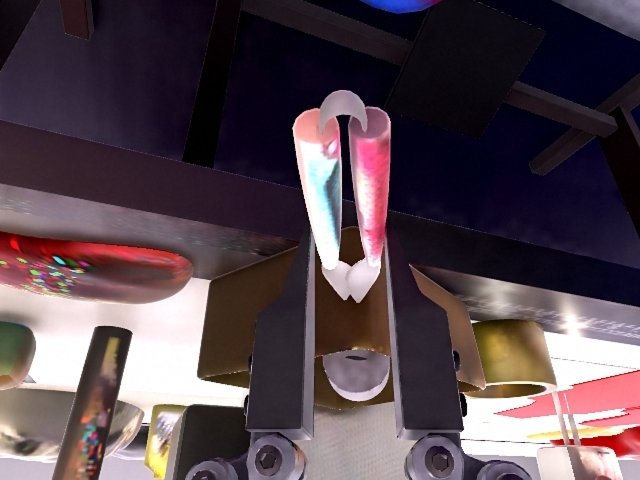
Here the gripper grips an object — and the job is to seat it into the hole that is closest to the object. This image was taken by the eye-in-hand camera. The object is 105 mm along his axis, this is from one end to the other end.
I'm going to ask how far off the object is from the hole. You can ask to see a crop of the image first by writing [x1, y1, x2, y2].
[260, 210, 430, 380]
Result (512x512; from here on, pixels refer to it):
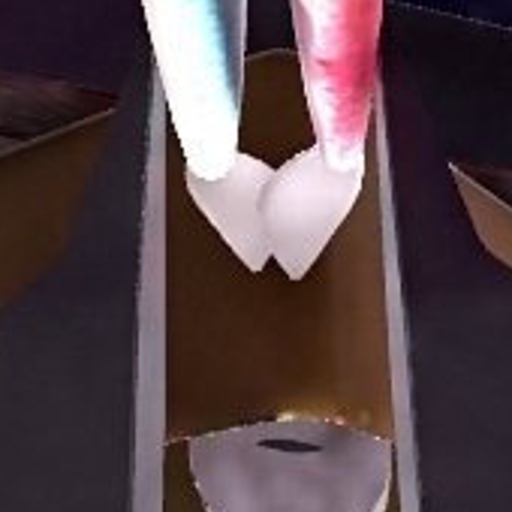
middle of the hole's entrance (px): [289, 445]
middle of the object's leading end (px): [276, 275]
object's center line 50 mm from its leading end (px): [262, 87]
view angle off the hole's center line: 14.5 deg
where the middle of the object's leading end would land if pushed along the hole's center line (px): [301, 447]
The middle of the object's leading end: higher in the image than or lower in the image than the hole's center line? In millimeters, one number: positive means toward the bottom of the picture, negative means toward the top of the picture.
0
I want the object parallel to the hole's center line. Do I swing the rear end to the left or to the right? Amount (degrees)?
left, 1.5 deg
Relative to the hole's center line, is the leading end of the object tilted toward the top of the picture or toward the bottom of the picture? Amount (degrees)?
down, 0.9 deg
